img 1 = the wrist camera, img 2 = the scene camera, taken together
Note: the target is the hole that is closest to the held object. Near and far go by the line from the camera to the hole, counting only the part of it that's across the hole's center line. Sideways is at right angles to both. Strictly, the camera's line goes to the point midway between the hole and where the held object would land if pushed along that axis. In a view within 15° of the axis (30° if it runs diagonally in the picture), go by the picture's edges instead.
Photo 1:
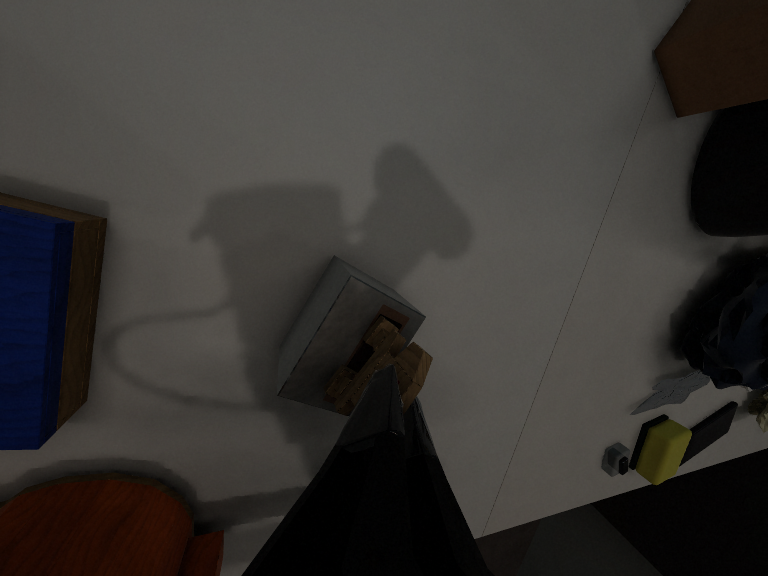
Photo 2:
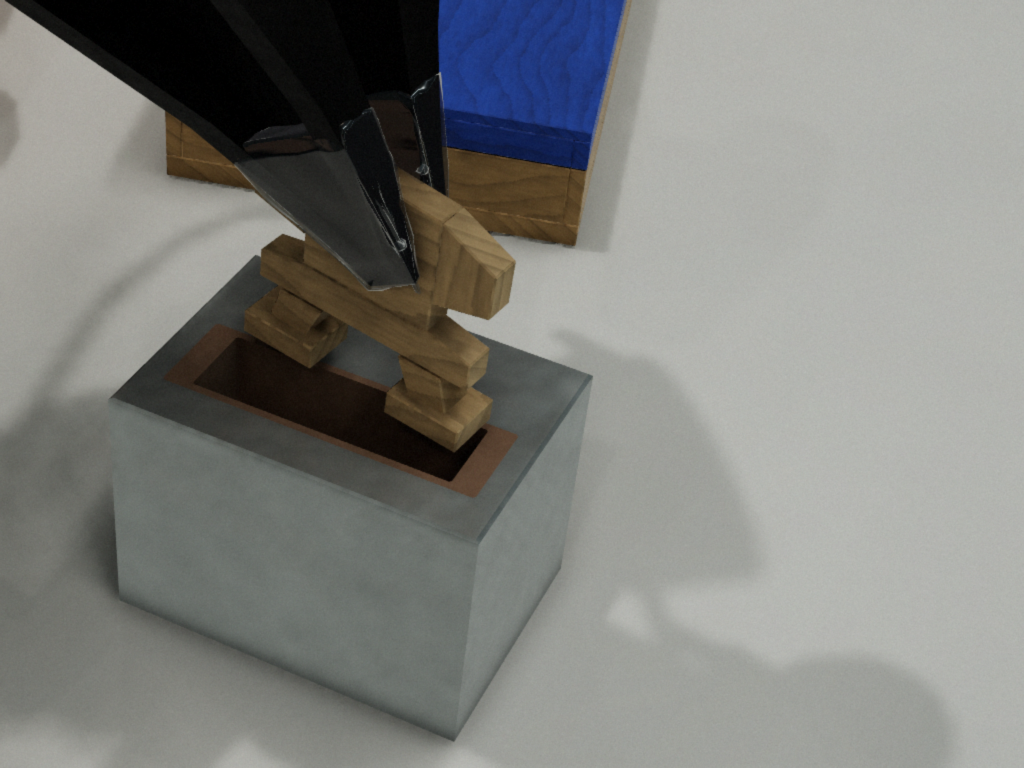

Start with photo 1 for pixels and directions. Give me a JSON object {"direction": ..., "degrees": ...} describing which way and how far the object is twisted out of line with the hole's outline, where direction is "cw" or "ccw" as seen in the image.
{"direction": "cw", "degrees": 9}
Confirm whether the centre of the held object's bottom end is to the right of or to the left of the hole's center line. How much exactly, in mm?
Left, 2.4 mm
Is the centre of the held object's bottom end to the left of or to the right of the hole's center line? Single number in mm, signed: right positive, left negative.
-2.4
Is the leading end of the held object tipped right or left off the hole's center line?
Left
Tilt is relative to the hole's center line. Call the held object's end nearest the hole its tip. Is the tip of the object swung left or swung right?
It's swung left.
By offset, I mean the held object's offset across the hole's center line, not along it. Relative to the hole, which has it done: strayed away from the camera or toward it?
toward
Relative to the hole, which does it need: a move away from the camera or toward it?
away
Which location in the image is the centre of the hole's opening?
(366, 358)
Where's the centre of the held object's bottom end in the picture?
(360, 355)
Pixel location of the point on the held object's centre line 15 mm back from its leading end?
(370, 371)
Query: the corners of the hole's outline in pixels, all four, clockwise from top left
(380, 313), (402, 325), (354, 400), (330, 393)
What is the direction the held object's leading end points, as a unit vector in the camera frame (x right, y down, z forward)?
[-0.39, -0.26, 0.88]
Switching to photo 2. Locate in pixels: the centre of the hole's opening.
(340, 406)
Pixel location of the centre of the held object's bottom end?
(365, 374)
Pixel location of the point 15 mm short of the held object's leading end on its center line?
(372, 310)
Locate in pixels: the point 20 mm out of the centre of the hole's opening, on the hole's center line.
(344, 316)
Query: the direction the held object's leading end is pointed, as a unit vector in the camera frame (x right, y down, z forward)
[-0.13, 0.72, 0.68]
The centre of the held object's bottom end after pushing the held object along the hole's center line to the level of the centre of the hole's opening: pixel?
(364, 389)
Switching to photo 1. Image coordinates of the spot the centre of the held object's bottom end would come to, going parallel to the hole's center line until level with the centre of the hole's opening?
(358, 352)
